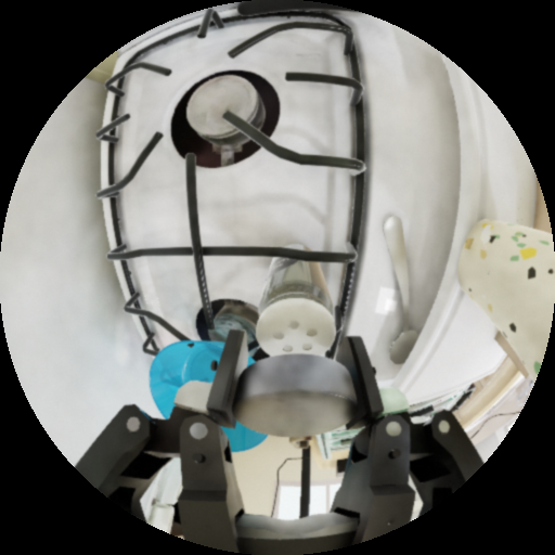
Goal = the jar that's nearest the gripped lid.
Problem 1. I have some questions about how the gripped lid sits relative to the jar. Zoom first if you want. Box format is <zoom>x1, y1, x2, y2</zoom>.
<zoom>230, 280, 420, 470</zoom>
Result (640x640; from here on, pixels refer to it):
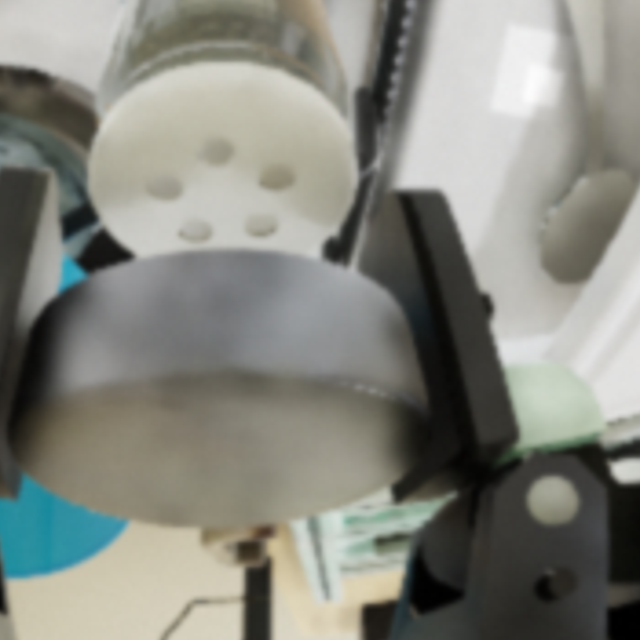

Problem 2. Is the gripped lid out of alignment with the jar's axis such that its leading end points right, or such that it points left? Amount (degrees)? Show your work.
Leading end at [219, 366]
10 mm back along its center line: [219, 441]
If it were straight, that would be at [217, 440]
The difference has a component of 1.9 px right
At about 9.58 px/mm, that's 1.9 / 9.58 = 0.2 mm
Its rear end leans asin(0.2 / 10) = 1° that way, so its leading end points left
Final answer: left, 1°
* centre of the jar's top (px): [222, 196]
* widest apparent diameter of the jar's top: 272 px
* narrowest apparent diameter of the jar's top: 197 px
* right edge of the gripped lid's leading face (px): [404, 352]
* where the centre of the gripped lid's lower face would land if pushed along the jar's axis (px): [220, 207]
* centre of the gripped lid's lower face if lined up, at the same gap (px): [222, 355]
